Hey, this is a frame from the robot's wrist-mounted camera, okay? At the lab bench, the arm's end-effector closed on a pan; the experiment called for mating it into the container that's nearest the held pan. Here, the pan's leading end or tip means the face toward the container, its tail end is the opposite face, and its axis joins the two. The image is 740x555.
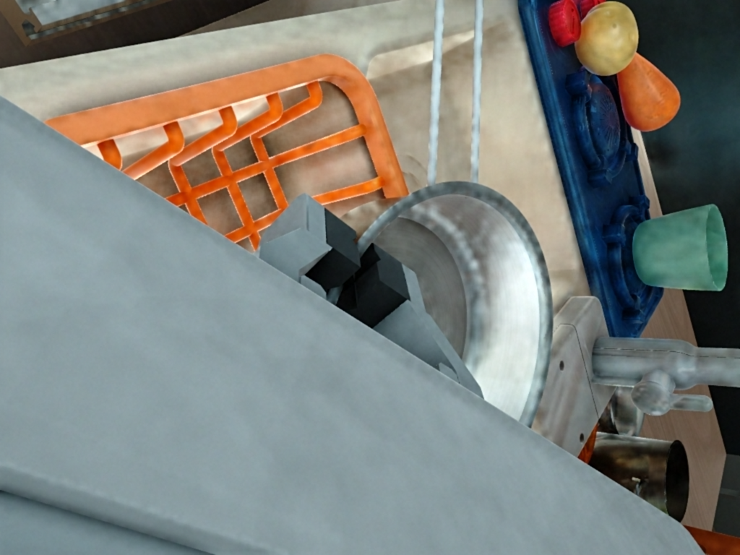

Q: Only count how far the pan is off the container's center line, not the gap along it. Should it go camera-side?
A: Yes.

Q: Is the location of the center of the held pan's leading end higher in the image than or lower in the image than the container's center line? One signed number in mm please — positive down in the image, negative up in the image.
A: 2.1

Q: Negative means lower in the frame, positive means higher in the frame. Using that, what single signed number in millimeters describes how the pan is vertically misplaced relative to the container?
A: -2.1 mm

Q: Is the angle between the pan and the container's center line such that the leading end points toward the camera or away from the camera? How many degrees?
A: 3° away
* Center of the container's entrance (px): (325, 333)
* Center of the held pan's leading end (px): (385, 341)
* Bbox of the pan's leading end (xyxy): [263, 203, 472, 477]
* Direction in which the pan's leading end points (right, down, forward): [-0.65, -0.12, 0.75]
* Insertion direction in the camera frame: [-0.71, 0.06, 0.70]
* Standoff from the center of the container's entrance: 14.0 mm
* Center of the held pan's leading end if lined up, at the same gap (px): (356, 334)
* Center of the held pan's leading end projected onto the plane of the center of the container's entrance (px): (354, 340)
